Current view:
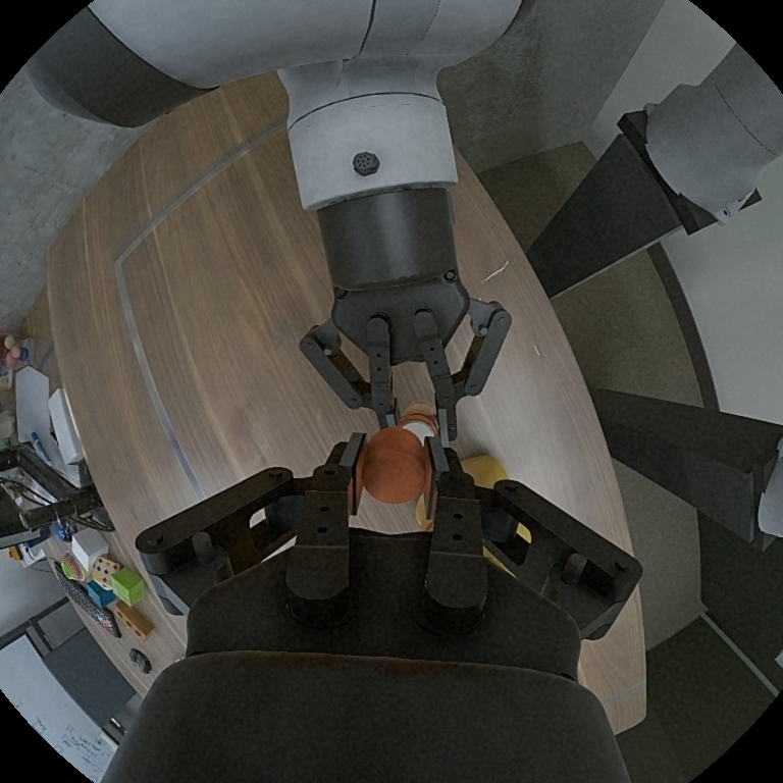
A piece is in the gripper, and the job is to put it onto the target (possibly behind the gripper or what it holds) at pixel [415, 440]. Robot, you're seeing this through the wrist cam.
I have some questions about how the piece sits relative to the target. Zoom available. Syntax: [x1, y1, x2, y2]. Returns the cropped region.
[350, 370, 470, 490]
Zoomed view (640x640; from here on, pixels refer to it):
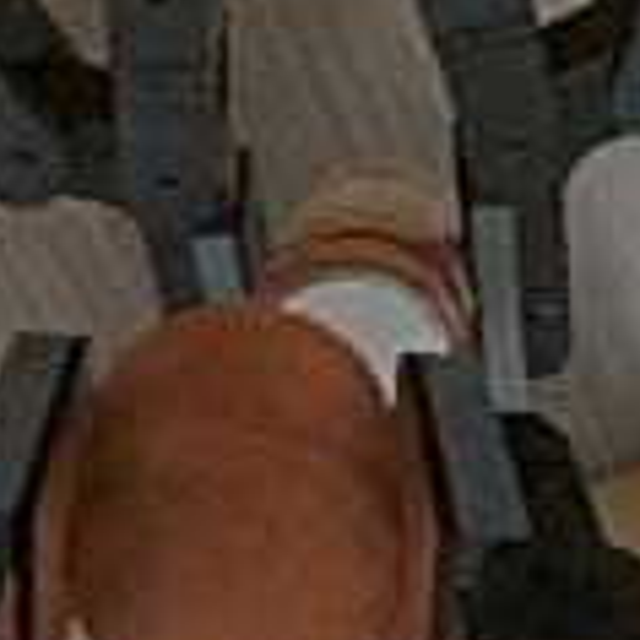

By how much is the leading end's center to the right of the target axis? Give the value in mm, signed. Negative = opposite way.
-7

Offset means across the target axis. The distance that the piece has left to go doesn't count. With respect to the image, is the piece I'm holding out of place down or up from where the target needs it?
up

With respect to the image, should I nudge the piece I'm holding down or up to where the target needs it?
down

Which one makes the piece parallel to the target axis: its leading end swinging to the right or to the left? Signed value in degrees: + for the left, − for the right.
-5.9

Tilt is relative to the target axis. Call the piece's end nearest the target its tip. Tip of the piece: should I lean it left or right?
Right.

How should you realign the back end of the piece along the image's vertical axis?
Tilt it up
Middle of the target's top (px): (348,373)
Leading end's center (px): (241,443)
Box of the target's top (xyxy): [245, 272, 450, 472]
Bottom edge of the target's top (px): (346,472)
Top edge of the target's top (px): (349,271)
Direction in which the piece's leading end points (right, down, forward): [0.03, -0.26, 0.97]

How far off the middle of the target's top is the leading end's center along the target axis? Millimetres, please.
Hard to tell from nearly end-on: about 20 to 41 mm. A look from the side would settle it.
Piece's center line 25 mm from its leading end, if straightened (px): (201,528)
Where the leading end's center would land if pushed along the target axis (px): (282,353)
